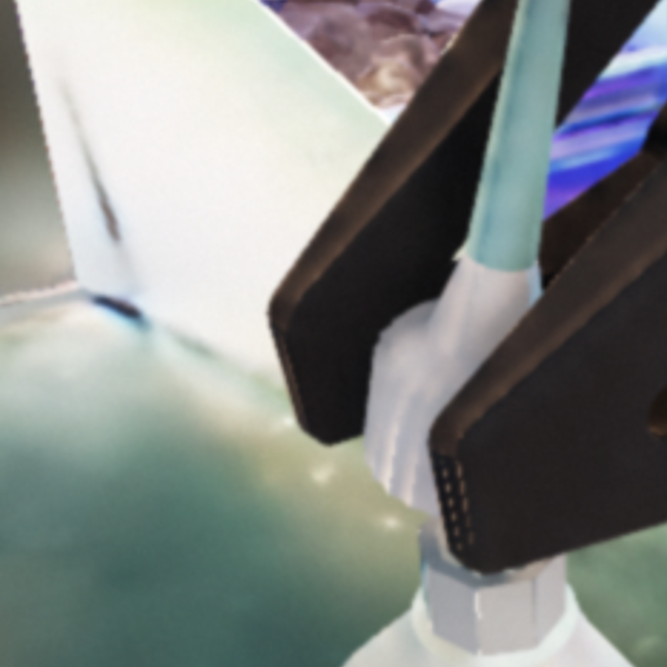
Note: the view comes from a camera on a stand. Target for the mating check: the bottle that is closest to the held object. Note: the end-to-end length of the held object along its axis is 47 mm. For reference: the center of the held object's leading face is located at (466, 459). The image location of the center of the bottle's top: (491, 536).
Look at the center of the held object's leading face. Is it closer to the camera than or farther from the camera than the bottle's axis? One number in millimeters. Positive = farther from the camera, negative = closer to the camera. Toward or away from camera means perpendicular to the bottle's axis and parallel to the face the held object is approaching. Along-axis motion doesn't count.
-1.7

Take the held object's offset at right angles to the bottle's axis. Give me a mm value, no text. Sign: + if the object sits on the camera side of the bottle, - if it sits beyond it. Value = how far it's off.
1.7

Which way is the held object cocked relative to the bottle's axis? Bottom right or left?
left

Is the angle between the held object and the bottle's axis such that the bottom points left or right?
left
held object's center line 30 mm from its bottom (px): (527, 103)
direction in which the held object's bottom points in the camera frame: [-0.13, 0.85, 0.51]
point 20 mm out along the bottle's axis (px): (483, 335)
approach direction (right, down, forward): [0.04, 0.85, 0.53]
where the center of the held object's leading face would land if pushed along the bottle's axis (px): (471, 551)
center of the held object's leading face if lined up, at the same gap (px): (487, 444)
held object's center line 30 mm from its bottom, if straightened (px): (448, 103)
